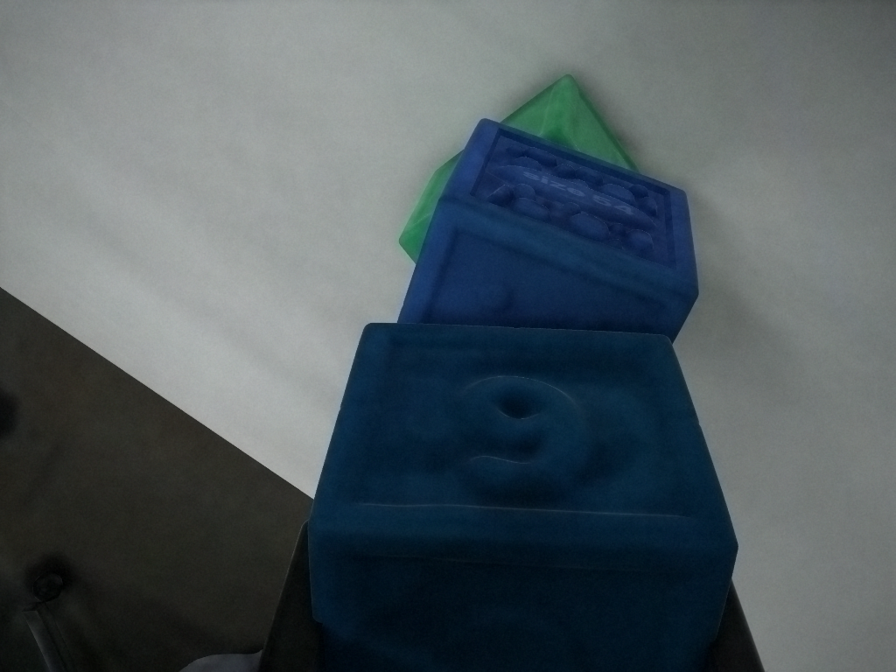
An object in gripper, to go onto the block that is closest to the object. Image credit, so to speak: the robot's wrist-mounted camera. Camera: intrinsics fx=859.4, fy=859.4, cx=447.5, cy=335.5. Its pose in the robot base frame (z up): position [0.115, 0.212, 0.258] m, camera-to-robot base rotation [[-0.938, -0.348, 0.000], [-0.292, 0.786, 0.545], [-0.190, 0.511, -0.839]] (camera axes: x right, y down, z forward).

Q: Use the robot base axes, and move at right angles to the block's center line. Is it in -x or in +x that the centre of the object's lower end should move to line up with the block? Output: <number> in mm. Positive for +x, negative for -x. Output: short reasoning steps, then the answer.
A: Move right ≈ -1.0 mm, along [-0.99, -0.17, 0.00]
Move away from the camera ≈ -9.1 mm, along [-0.17, 0.99, 0.00]
x: -1.0 × -0.99 + -9.1 × -0.17 = 2.5 mm
Answer: +2.5
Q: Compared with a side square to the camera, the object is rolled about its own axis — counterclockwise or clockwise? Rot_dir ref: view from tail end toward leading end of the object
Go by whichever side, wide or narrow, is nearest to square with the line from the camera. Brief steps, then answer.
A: Across its leading end, its midline runs from (366, 438) to (649, 452)
Square to the camera, that would run from (367, 446) to (650, 445)
So it's rolled about 4° clockwise
Answer: Clockwise
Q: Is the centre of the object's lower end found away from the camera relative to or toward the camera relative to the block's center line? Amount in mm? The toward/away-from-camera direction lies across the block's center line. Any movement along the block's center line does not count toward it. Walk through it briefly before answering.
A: Leading end at (507, 445), block at (522, 354)
Gap along the axis ≈ 19.1 mm
Pushed straight on, it lands at (519, 390)
Its miss has a component of 35.8 px away from the camera
Scale that way ≈ 3.95 px/mm
Offset = 35.8 / 3.95 = 9.1 mm
Answer: Away, 9.1 mm
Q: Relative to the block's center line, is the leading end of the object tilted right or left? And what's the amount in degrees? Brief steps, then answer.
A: Leading end at (507, 445)
50 mm back along its center line: (510, 657)
If it were straight, that would be at (462, 658)
The difference has a component of 46.8 px right
At about 6.96 px/mm, that's 46.8 / 6.96 = 6.7 mm
Its tail end leans asin(6.7 / 50) = 8° that way, so its leading end points left
Answer: Left, 8°
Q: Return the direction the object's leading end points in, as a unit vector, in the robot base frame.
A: [0.13, 0.06, -0.99]
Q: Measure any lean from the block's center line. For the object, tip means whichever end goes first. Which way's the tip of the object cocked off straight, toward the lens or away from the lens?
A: Away
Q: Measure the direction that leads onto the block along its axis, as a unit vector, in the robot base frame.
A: [0.00, 0.00, -1.00]
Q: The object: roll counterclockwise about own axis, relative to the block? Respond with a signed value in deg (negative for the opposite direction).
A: +16
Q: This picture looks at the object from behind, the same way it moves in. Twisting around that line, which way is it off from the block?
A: Counterclockwise.
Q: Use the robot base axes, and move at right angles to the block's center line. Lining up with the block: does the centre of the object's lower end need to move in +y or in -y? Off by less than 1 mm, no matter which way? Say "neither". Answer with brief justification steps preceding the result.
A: Move right ≈ -1.0 mm, along [-0.99, -0.17, 0.00]
Move away from the camera ≈ -9.1 mm, along [-0.17, 0.99, 0.00]
y: -1.0 × -0.17 + -9.1 × 0.99 = -8.8 mm
Answer: -y
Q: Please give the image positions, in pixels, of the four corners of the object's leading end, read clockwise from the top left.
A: (362, 316), (671, 330), (631, 556), (369, 542)
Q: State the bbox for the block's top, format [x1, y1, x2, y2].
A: [368, 194, 703, 489]
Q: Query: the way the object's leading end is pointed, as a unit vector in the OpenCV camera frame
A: [0.05, -0.50, 0.87]
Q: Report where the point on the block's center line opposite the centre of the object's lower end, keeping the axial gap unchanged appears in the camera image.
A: (510, 407)
